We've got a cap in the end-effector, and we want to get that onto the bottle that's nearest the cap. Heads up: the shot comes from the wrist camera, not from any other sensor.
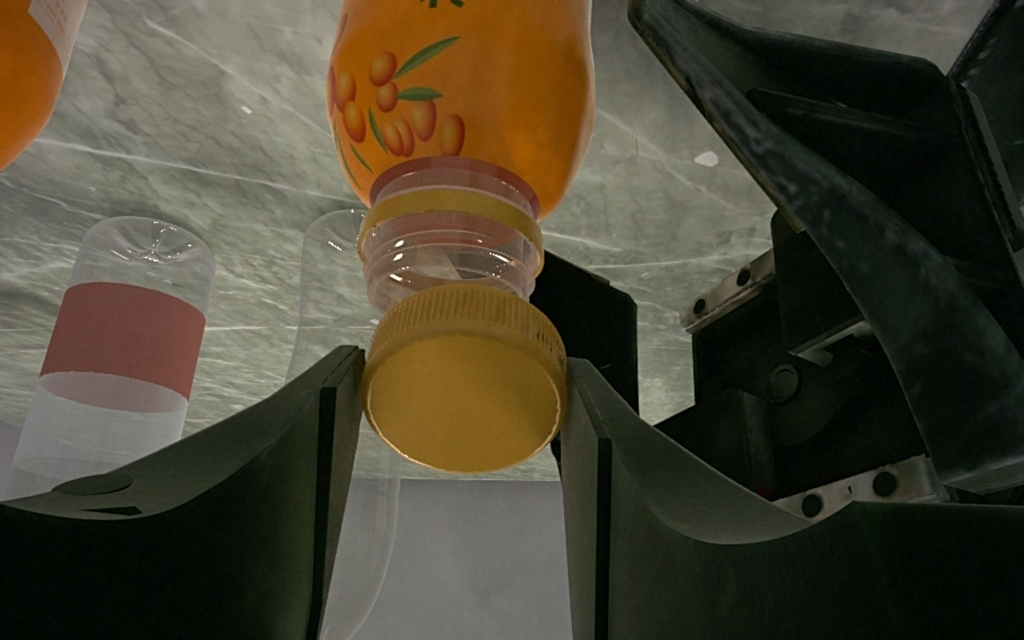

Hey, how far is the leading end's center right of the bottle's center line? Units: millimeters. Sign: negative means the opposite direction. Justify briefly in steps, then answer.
Leading end at [467, 364], bottle at [448, 302]
Gap along the axis ≈ 13.7 mm
Pushed straight on, it lands at [471, 303]
Its miss has a component of 23.4 px right
Scale that way ≈ 4.71 px/mm
Offset = 23.4 / 4.71 = 5.0 mm
Answer: 5.0
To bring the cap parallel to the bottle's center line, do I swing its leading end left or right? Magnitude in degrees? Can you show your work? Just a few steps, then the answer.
Leading end at [467, 364]
10 mm back along its center line: [464, 398]
If it were straight, that would be at [465, 411]
The difference has a component of 1.8 px left
At about 5.09 px/mm, that's 1.8 / 5.09 = 0.4 mm
Its back end leans asin(0.4 / 10) = 2° that way, so its leading end points right
Answer: left, 2°
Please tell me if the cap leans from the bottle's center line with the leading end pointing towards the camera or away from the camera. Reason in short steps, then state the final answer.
If it were straight, the cap would be seen about 70° from end-on
It's seen about 41° from end-on
Its back end leans 70 - 41 = 29° towards the camera, so its leading end points away from the camera
Answer: away
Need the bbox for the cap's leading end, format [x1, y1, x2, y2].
[369, 283, 566, 433]
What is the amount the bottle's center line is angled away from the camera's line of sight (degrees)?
65°
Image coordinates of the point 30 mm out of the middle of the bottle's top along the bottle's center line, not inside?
[437, 441]
